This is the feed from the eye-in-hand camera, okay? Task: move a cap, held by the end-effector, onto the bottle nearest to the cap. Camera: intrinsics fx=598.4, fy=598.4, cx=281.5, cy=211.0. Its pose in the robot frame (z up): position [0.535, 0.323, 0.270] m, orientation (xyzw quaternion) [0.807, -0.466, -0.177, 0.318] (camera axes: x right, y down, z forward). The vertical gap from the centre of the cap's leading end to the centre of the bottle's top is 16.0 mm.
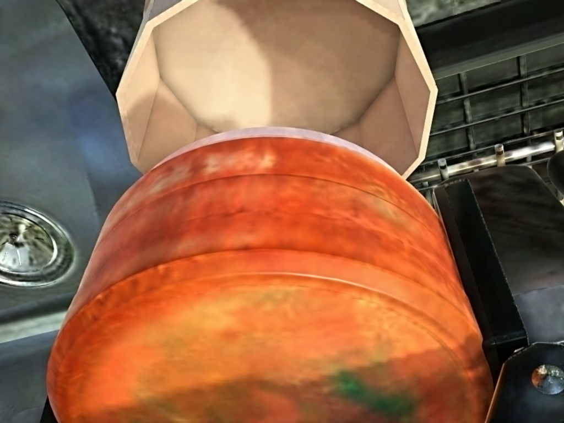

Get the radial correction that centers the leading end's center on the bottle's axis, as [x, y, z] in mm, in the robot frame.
[20.3, 11.2, 0.0]

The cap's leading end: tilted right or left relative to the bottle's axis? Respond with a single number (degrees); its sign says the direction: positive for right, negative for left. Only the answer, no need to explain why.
1.0

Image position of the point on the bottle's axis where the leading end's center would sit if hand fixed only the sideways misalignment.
(277, 176)

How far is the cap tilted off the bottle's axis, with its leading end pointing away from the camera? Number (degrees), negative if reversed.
3.9

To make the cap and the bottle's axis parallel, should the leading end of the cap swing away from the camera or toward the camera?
toward

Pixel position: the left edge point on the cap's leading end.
(117, 260)

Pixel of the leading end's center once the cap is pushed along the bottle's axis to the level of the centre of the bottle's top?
(275, 210)

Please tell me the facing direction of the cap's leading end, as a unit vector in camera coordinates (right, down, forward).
[0.01, -0.63, 0.78]

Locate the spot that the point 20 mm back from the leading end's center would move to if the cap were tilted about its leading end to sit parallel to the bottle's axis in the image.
(275, 340)

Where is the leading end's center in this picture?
(275, 261)

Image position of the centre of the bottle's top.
(276, 127)

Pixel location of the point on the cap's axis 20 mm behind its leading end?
(273, 336)

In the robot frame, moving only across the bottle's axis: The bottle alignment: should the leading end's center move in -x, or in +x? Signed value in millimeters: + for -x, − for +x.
-20.3

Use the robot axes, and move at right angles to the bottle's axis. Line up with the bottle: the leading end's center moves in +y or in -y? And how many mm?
11.2 mm +y

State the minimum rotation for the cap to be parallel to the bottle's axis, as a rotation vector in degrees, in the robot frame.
[3, -3, 0]

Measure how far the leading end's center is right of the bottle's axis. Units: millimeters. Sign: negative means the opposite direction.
-0.4

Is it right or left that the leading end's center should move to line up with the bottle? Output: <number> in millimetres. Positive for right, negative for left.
0.4

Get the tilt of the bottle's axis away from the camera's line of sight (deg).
34.7

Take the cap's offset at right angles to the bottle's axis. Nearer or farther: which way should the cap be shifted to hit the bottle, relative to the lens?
Nearer

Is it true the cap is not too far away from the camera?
No
